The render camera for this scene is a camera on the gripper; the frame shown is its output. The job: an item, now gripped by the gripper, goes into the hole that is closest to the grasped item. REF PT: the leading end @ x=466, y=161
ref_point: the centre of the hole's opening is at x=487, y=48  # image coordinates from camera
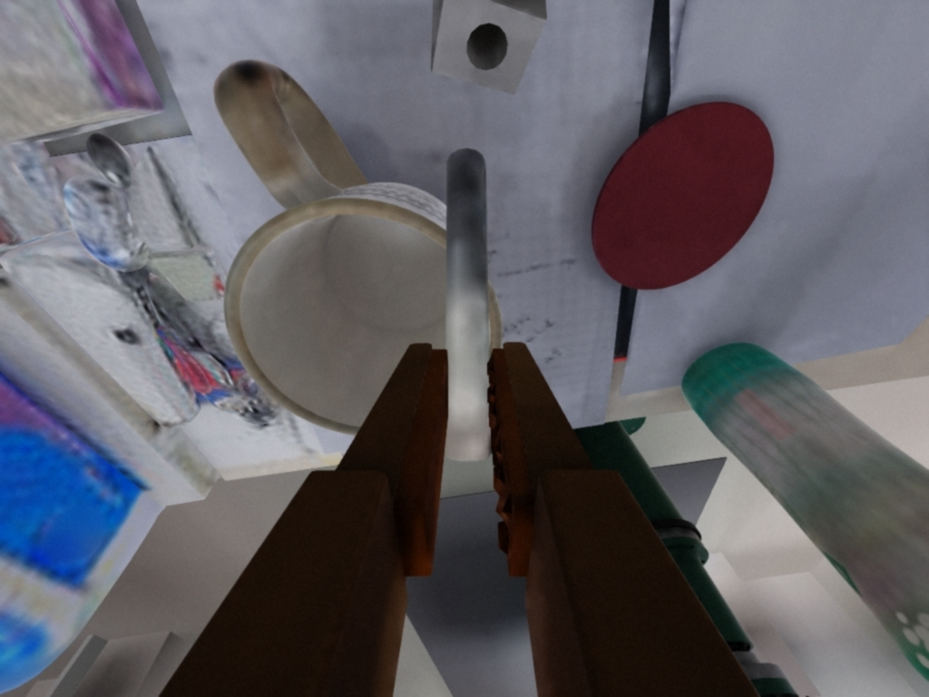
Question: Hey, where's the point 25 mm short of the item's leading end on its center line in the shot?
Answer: x=466, y=264
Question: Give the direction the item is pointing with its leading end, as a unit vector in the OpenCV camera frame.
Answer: [0.00, -0.99, 0.16]
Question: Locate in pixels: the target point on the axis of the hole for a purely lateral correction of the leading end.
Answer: x=489, y=151
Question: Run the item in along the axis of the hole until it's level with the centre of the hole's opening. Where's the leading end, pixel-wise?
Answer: x=465, y=60
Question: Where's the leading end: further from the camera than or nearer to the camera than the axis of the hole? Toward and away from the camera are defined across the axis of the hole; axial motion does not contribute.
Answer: further
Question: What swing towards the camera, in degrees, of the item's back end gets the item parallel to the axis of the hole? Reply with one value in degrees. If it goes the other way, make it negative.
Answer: 4
